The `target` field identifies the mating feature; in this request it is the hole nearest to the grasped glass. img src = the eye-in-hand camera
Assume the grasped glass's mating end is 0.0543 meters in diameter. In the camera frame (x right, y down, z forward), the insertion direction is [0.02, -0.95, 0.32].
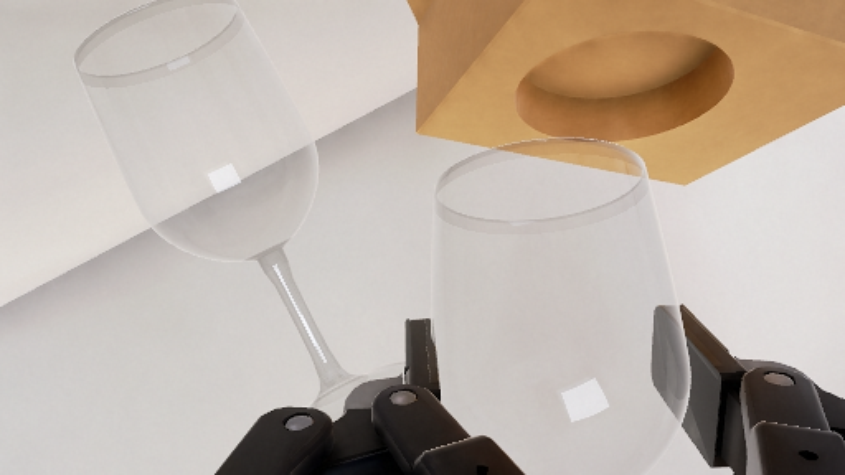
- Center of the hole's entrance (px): [619, 95]
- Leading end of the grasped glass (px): [537, 184]
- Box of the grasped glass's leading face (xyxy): [433, 136, 645, 220]
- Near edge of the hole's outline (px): [622, 32]
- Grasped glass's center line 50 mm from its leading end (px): [558, 388]
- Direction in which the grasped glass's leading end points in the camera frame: [-0.04, -0.95, 0.32]
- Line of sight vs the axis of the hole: 60°
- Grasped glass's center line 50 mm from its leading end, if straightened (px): [545, 388]
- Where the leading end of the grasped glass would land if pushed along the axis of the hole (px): [533, 90]
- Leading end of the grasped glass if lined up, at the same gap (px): [627, 188]
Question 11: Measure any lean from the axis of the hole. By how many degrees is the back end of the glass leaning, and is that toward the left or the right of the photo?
3°, toward the right.
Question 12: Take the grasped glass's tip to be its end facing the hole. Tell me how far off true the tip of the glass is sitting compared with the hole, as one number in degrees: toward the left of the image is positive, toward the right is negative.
3°
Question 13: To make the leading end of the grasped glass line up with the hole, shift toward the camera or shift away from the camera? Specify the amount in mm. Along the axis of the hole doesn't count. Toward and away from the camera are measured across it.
Away, 7.3 mm
